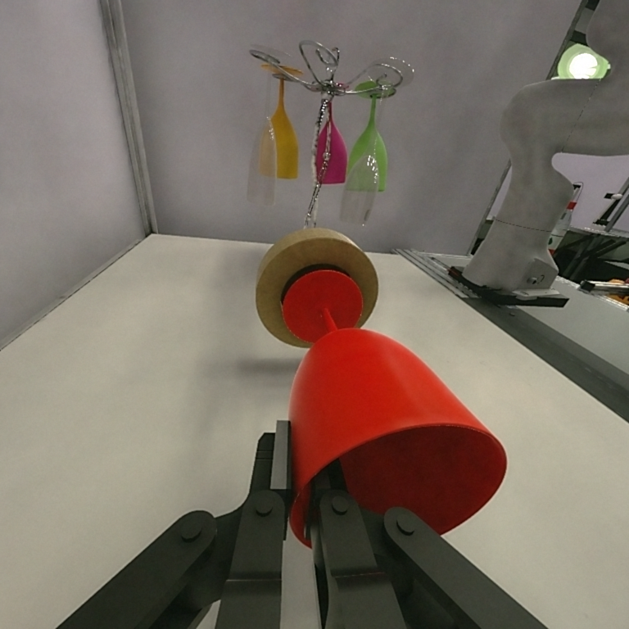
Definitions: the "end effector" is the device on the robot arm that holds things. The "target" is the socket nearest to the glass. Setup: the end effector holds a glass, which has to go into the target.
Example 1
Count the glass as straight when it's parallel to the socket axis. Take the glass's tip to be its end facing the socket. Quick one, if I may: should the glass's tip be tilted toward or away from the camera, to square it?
Toward
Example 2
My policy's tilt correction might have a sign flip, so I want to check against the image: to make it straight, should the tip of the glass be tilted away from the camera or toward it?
The tip should be tilted toward the camera.
